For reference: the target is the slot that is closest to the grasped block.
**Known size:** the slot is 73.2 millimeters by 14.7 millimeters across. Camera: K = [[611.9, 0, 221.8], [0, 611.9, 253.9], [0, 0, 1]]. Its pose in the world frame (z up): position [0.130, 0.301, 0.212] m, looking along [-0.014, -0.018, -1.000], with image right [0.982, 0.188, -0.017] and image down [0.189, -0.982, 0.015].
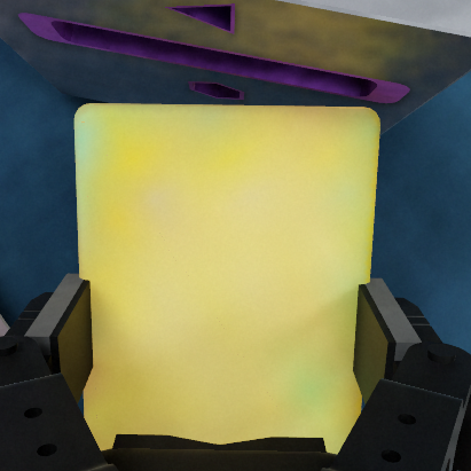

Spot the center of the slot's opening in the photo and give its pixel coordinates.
(214, 60)
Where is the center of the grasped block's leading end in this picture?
(227, 104)
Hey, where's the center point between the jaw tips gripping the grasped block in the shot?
(223, 312)
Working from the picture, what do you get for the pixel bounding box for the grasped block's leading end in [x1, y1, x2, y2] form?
[82, 101, 375, 107]
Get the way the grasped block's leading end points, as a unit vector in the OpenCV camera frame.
[0.02, -0.97, -0.23]
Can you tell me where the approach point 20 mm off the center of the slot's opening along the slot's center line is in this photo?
(197, 147)
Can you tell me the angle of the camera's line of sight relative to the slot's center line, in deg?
74°
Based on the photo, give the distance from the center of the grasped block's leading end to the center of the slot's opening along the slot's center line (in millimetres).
8.3 mm
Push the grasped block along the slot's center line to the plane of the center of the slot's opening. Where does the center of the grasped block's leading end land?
(234, 69)
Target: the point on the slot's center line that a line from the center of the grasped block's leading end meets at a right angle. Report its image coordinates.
(207, 96)
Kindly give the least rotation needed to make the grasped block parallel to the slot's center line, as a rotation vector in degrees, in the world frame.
[-12, 0, -9]
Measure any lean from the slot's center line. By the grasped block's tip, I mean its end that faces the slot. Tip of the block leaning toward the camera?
Yes
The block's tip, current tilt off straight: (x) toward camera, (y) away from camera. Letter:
x
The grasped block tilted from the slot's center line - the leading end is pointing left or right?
left
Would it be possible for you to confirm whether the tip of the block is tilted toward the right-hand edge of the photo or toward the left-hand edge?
It is tilted toward the left-hand edge.
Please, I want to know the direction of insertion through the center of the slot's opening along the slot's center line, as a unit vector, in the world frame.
[0.00, 1.00, 0.00]
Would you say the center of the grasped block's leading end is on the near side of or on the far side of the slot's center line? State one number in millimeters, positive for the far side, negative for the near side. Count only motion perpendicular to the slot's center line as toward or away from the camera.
3.5
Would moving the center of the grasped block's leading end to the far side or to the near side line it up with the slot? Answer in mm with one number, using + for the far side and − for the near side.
-3.5
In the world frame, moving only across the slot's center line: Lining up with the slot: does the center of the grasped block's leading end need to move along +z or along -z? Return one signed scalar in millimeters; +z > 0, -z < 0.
3.8
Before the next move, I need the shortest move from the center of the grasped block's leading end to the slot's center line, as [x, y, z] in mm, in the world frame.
[-4.7, 0.0, 3.8]
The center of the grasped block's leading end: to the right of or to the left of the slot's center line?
right
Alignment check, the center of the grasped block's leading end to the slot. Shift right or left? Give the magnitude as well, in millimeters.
left, 5.0 mm
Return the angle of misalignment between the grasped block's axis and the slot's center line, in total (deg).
15°
